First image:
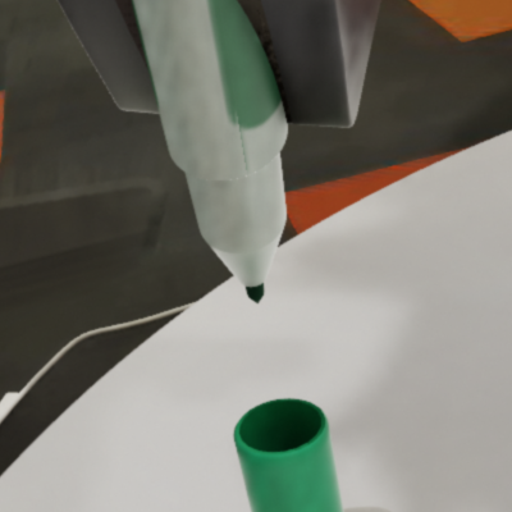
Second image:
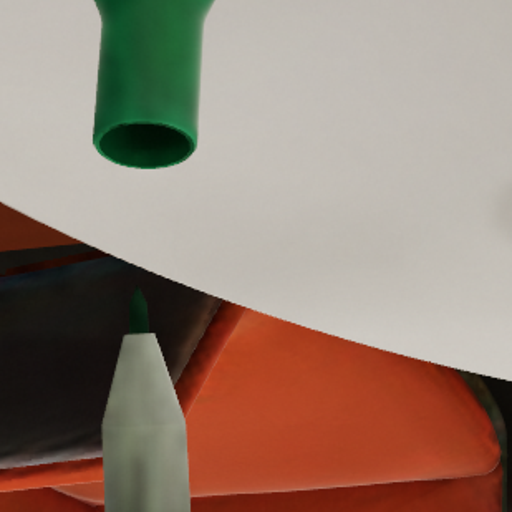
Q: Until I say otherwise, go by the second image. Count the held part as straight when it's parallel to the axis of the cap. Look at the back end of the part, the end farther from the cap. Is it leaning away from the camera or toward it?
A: Away
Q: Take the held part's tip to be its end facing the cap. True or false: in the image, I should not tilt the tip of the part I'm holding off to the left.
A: True
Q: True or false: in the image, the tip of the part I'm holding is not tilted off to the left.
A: False
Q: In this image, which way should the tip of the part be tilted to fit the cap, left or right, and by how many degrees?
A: Right, 6 degrees
